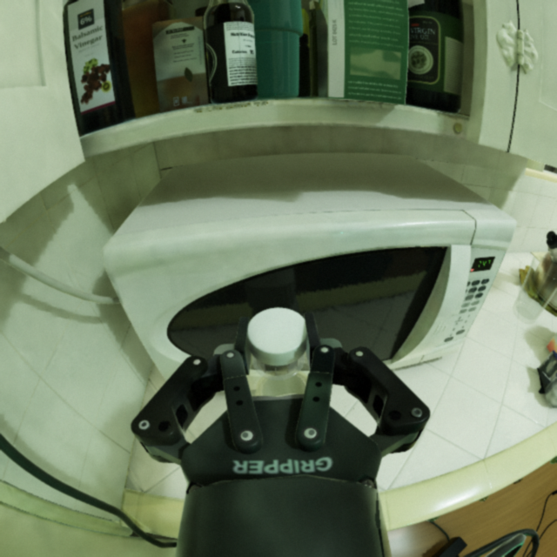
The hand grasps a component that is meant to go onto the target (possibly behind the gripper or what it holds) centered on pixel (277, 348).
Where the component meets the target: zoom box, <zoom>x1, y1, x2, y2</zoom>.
<zoom>240, 320, 340, 420</zoom>
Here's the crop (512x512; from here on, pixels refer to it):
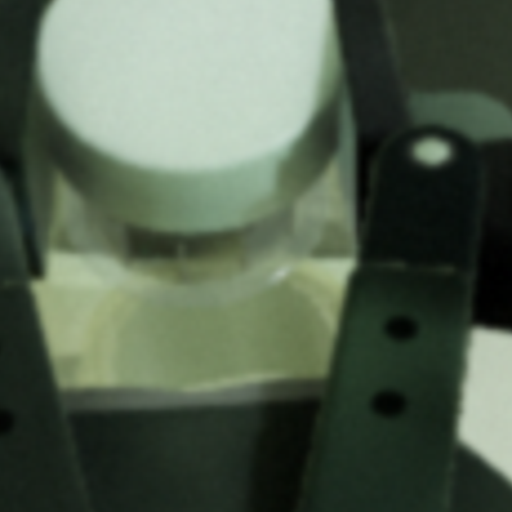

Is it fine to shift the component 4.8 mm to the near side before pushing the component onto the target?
No. That move goes the wrong way. Shift the component 4.8 mm to the far side. Then slide it straight on.
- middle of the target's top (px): (191, 146)
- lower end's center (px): (193, 109)
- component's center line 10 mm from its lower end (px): (190, 60)
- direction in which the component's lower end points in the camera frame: [0.04, 0.79, 0.62]
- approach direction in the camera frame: [0.05, 0.79, 0.61]
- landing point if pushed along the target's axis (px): (198, 172)
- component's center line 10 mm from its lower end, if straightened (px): (190, 60)
